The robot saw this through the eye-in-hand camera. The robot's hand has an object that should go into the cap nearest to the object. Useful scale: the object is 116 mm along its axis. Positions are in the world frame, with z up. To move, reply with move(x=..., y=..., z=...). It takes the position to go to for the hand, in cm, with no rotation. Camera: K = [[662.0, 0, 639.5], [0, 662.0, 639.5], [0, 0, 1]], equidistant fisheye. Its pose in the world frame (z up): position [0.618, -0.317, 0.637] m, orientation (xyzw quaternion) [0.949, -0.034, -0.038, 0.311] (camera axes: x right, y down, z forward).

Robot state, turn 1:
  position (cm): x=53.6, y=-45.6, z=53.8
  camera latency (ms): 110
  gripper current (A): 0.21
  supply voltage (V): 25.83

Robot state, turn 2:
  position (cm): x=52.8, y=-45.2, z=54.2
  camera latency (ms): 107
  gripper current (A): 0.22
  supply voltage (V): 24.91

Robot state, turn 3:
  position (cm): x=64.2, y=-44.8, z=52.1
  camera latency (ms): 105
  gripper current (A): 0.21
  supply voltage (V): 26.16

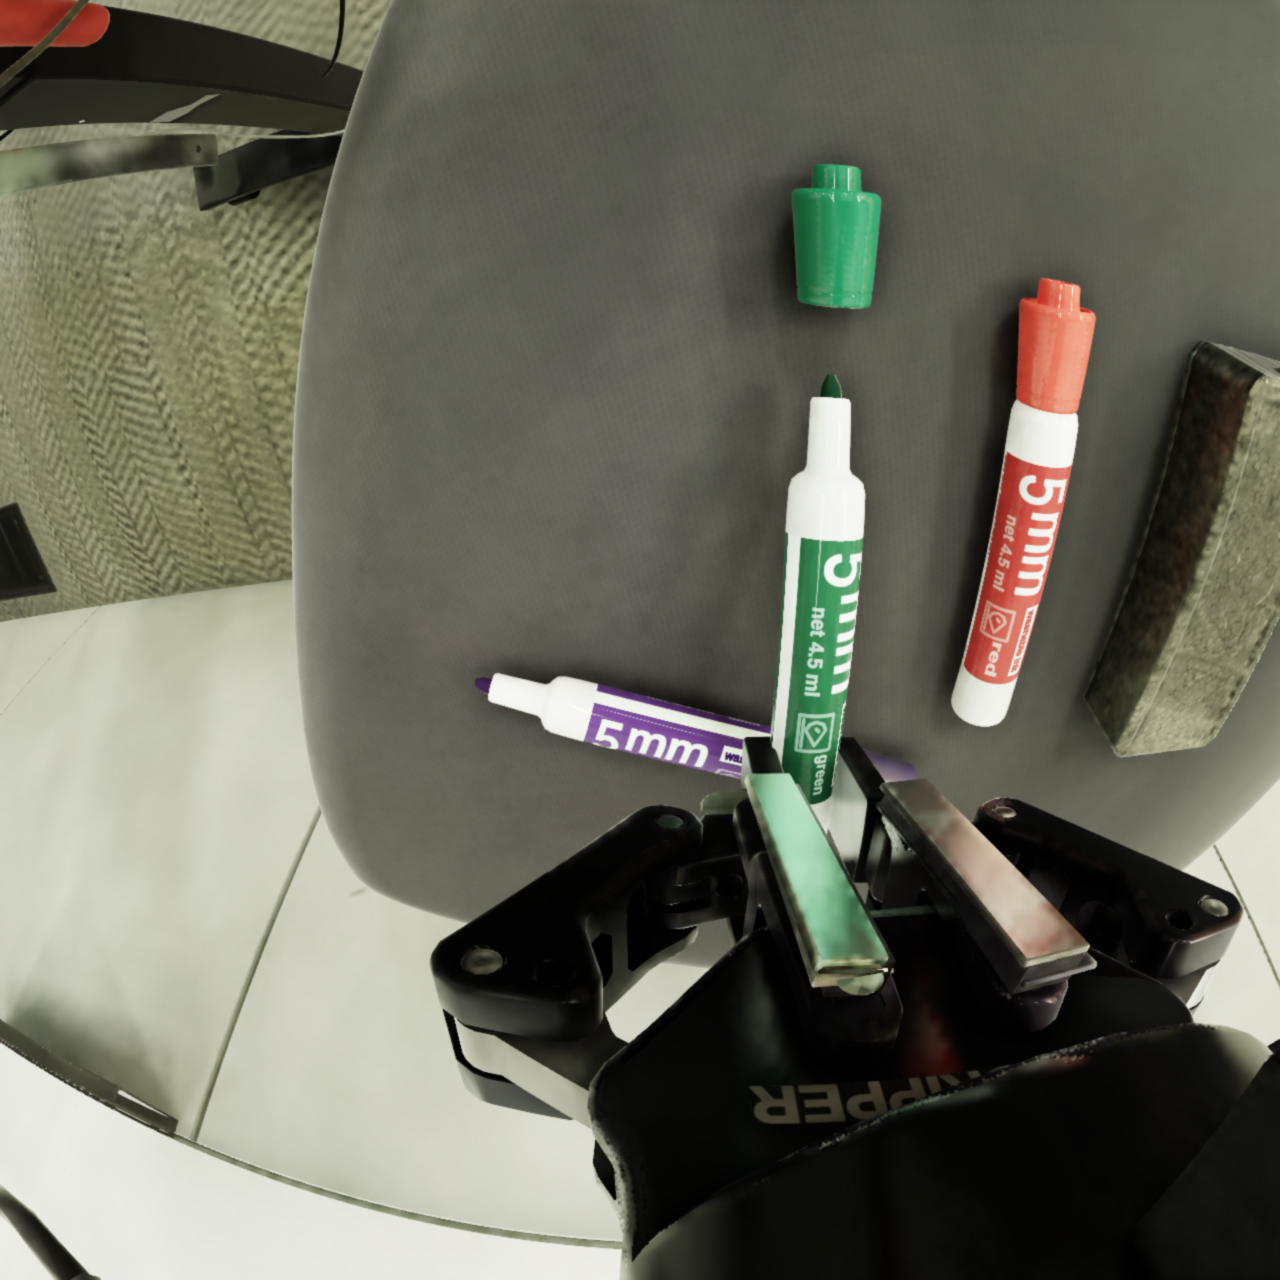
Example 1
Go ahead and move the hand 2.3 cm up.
move(x=64.2, y=-44.8, z=54.4)

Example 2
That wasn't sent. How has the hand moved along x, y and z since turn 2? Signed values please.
x=11.4, y=0.4, z=-2.1

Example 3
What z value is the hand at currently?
52.1

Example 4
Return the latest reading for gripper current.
0.21 A
